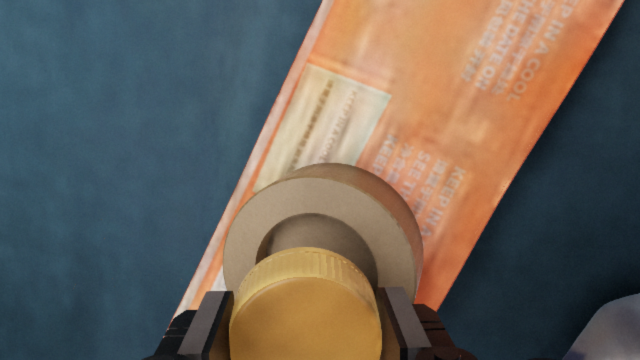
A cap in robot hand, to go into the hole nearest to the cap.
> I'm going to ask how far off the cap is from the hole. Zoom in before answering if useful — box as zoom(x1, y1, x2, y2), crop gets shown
zoom(130, 60, 430, 360)
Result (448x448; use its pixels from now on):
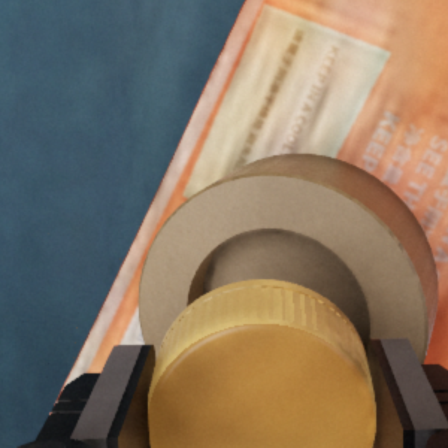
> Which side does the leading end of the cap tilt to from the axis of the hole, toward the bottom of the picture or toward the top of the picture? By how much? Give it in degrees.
up, 6°
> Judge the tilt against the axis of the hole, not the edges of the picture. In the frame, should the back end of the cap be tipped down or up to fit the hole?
up
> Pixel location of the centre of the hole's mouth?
(276, 320)
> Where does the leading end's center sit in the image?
(262, 375)
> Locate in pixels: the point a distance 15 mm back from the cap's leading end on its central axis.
(261, 421)
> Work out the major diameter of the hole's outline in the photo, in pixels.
191 px
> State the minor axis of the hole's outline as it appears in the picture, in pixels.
172 px
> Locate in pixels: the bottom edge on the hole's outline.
(276, 409)
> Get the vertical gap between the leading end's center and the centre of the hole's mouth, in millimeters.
27.9 mm
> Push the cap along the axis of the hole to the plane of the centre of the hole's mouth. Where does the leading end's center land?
(298, 323)
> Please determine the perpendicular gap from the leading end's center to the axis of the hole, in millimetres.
5.0 mm
